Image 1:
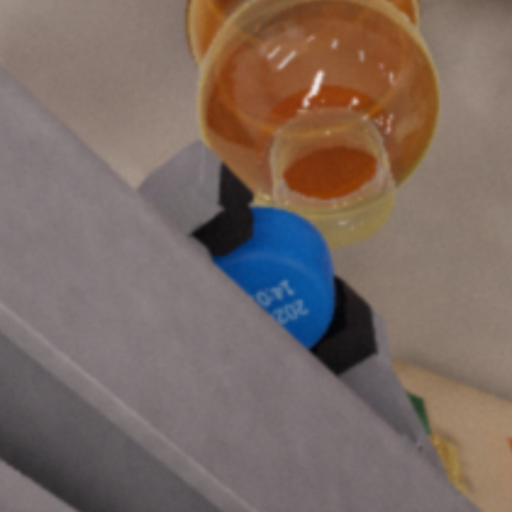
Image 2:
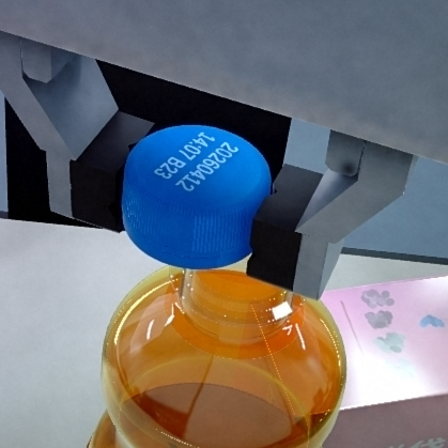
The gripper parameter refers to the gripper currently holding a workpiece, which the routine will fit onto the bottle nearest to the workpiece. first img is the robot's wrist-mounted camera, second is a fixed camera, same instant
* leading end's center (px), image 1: (260, 263)
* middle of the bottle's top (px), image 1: (332, 182)
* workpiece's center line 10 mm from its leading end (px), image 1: (261, 297)
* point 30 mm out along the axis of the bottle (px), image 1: (348, 272)
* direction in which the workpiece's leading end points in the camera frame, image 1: [-0.03, -0.44, 0.90]
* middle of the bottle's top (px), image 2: (242, 262)
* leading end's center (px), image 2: (194, 221)
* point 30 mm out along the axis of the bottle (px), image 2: (260, 154)
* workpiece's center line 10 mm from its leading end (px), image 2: (198, 182)
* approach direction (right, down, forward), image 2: [-0.13, 0.75, 0.65]
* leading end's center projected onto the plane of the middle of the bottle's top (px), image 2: (184, 296)
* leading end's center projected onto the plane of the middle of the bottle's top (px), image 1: (256, 201)
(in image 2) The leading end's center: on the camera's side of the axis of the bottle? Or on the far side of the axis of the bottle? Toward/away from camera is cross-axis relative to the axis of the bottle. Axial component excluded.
camera's side
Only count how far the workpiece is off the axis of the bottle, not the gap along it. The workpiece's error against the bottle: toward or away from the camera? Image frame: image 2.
Toward
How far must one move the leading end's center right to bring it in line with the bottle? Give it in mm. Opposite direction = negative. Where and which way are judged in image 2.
11.1
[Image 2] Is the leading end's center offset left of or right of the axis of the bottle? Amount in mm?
11.1 mm left
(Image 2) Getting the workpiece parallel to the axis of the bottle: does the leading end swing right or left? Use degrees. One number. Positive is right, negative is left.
-1
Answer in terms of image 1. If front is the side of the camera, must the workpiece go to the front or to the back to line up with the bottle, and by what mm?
To the front, 2.6 mm.
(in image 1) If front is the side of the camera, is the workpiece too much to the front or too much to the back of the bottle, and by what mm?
Too much to the back, 2.6 mm.
